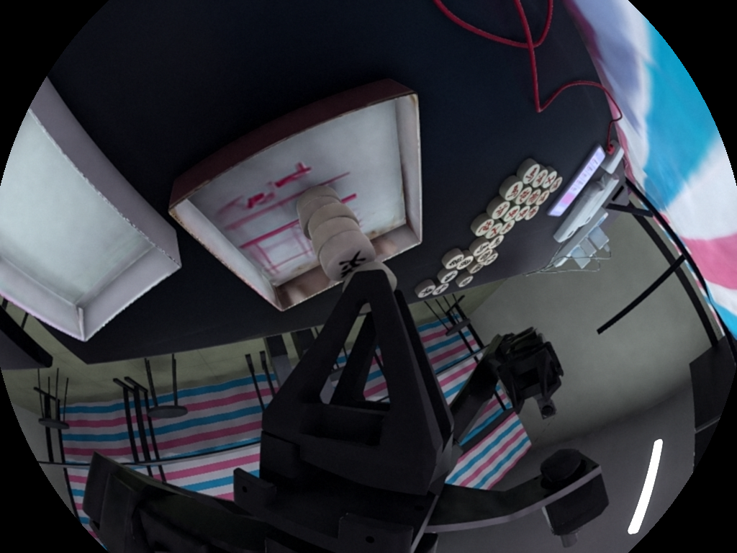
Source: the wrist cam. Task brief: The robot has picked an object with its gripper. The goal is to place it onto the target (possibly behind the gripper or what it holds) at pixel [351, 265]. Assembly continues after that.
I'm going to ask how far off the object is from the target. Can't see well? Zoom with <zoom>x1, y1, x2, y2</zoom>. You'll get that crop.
<zoom>280, 200, 400, 320</zoom>
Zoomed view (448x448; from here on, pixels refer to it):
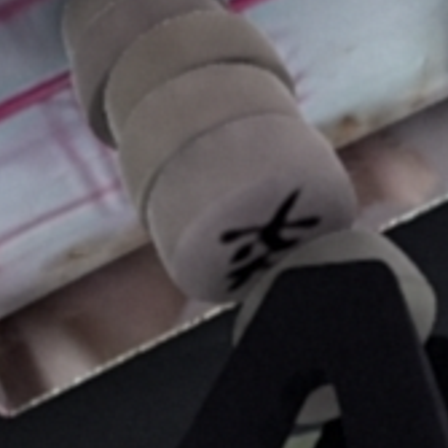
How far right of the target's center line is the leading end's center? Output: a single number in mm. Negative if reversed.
2.0
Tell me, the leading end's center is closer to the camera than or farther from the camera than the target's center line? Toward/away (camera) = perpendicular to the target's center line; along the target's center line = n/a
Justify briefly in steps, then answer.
Leading end at (314, 303), target at (267, 243)
Gap along the axis ≈ 4.9 mm
Pushed straight on, it lands at (300, 275)
Its miss has a component of 43.0 px farther from the camera
Scale that way ≈ 3.91 px/mm
Offset = 43.0 / 3.91 = 11.0 mm
=> farther
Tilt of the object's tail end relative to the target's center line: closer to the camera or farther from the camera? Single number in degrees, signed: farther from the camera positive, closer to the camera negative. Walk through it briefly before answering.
If it were straight, the object would be seen about 62° from end-on
It's seen about 57° from end-on
Its tail end leans 62 - 57 = 5° closer to the camera, so its leading end points farther from the camera
=> -5
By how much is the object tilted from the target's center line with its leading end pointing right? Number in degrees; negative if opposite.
-10
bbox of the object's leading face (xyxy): [230, 226, 393, 373]
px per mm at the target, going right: 7.8
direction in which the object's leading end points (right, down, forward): [-0.54, -0.64, 0.54]
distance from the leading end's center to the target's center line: 11.2 mm
